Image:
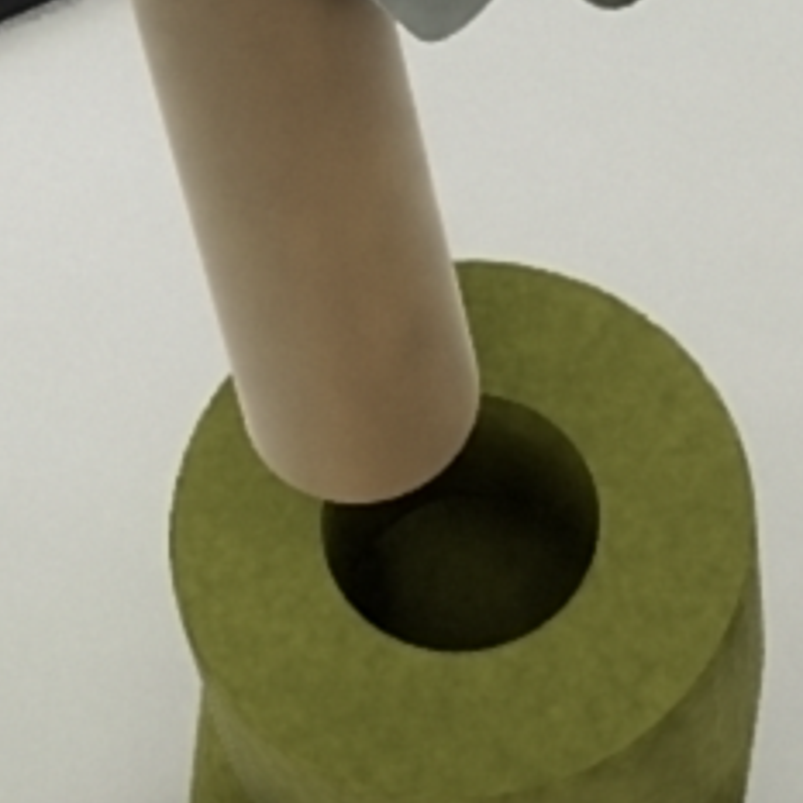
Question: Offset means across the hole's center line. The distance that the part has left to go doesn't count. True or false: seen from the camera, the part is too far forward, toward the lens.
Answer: True

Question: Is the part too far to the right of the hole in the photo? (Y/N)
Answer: N

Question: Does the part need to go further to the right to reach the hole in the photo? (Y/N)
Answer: Y

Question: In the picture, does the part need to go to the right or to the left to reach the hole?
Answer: It needs to go to the right.
